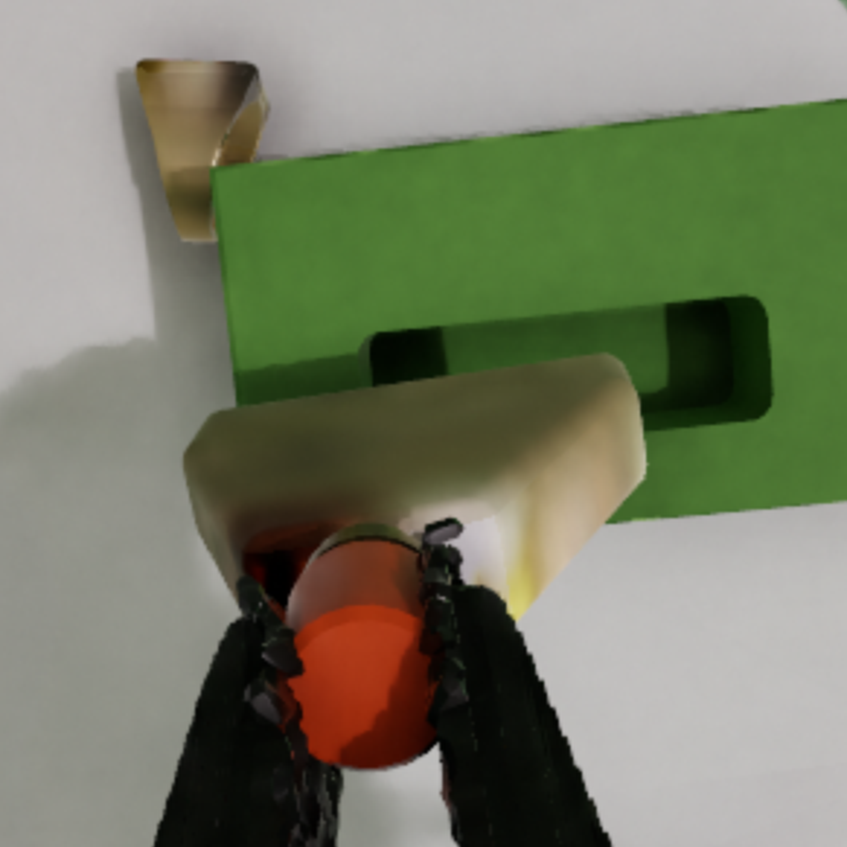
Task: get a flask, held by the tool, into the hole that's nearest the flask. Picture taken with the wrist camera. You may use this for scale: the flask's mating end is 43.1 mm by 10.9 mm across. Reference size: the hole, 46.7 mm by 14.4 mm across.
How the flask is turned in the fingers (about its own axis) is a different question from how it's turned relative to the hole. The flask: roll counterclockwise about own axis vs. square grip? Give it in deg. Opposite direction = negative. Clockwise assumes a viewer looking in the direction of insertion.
2.0

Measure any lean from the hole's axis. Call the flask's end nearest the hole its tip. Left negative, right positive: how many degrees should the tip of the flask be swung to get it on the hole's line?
-3.4°

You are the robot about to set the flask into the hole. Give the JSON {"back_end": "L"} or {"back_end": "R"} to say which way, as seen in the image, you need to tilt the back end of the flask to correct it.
{"back_end": "R"}

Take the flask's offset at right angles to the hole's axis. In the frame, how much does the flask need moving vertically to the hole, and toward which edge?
4.0 mm, toward the top edge

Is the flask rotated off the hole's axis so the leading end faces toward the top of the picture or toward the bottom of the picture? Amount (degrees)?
11.0° up

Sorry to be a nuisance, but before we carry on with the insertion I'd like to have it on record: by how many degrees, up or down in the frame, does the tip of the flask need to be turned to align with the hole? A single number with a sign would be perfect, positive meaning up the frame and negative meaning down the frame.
-11.0°

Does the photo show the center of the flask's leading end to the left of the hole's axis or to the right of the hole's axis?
Left

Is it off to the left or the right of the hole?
left

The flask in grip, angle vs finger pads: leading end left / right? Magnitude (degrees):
5.6° right

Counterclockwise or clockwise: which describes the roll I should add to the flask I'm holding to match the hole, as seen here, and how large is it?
Clockwise, 3.5°.

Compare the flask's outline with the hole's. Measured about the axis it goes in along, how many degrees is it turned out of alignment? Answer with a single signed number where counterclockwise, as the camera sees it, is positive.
+3.5 degrees

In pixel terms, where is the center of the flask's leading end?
(417,427)

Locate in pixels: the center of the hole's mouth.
(564,377)

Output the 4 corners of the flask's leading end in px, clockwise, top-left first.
(206,408), (620,346), (633,447), (227,503)

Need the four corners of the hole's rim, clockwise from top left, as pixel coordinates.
(355,334), (766,292), (775,419), (368,459)

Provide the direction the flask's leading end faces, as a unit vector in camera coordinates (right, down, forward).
[0.10, -0.32, 0.94]

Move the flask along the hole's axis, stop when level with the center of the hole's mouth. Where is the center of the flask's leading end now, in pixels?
(421,411)

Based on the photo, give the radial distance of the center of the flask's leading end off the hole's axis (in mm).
16.8
